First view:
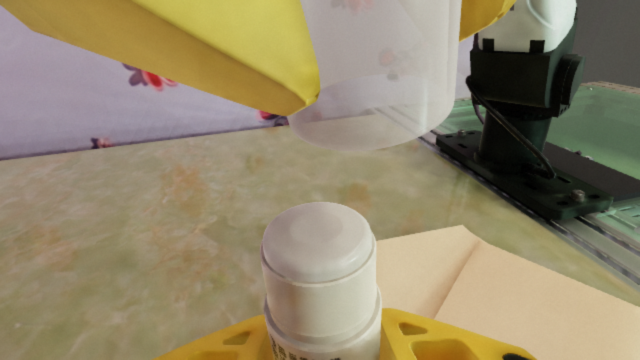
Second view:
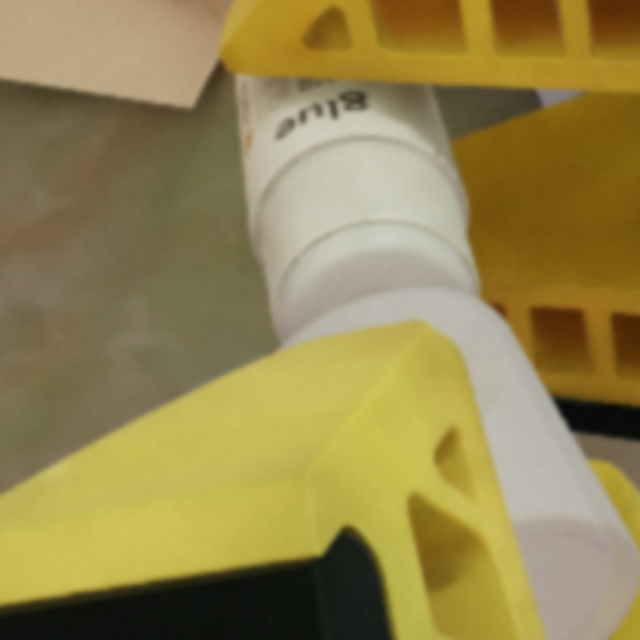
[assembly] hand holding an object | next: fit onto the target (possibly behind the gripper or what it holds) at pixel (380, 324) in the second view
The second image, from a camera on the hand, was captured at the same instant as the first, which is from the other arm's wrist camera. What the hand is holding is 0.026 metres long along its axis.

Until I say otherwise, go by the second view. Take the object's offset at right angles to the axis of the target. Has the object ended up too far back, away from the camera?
No
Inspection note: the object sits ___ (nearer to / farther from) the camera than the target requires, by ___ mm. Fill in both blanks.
Nearer to, 9 mm
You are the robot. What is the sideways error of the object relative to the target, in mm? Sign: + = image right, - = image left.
-1 mm
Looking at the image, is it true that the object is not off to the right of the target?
Yes
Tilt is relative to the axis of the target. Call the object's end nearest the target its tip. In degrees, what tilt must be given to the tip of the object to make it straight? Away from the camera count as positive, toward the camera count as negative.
+8.2°
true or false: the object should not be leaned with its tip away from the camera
false
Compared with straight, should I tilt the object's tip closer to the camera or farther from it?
Farther from the camera.
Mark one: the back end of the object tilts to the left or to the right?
right
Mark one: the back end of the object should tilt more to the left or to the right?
left
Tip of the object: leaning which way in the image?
Left
